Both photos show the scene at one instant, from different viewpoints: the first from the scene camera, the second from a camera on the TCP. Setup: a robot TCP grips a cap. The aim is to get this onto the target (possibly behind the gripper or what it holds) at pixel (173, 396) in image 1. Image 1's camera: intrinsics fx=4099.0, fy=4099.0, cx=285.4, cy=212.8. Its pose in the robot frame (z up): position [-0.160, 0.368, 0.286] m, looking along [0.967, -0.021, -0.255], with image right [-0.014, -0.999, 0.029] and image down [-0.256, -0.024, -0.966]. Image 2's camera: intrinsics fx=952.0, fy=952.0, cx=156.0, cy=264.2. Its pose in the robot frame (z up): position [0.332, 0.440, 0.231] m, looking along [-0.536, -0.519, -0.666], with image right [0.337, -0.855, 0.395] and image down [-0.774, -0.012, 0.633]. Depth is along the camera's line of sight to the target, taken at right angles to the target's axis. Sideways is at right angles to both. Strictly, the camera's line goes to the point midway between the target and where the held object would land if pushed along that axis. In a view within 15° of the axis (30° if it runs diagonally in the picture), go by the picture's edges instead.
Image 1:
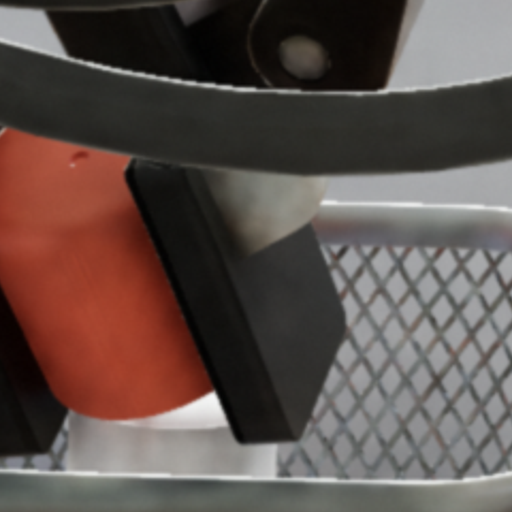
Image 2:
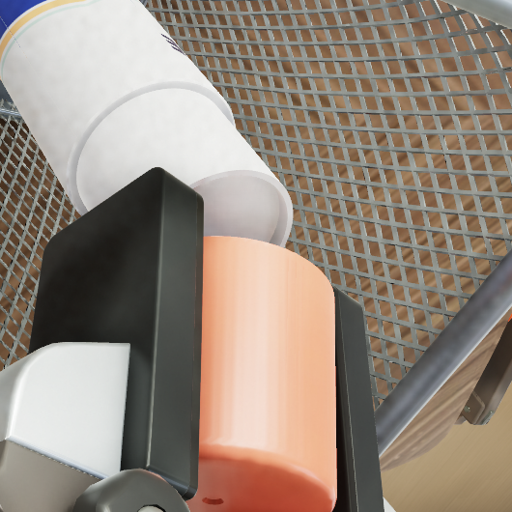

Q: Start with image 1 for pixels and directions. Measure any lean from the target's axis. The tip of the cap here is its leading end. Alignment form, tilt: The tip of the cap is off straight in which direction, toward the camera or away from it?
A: The tip is off straight by 23° away from the camera.

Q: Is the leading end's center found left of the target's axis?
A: Yes

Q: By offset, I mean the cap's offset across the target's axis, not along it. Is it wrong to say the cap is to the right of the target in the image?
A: Yes

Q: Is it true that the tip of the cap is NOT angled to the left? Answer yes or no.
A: yes

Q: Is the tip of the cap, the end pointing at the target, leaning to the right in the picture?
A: Yes

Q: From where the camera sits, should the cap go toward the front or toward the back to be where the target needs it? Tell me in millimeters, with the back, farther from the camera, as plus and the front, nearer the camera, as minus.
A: +2.4 mm

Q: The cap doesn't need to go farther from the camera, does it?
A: Yes, it does.
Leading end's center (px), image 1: [161, 336]
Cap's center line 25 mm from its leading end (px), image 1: [81, 164]
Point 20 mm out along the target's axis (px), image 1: [177, 221]
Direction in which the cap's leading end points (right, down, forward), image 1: [0.32, 0.74, 0.58]
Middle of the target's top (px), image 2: [213, 245]
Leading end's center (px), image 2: [223, 298]
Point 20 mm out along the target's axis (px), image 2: [290, 354]
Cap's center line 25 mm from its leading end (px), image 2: [213, 494]
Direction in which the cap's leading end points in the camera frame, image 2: [0.09, -0.83, 0.56]
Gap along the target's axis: 7.6 mm
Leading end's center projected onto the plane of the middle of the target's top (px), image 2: [197, 259]
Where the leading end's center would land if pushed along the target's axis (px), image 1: [160, 403]

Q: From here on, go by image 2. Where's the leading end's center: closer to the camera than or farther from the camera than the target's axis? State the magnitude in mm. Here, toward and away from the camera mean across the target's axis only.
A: Farther, 0.5 mm

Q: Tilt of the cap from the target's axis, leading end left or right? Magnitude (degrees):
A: Right, 31 degrees
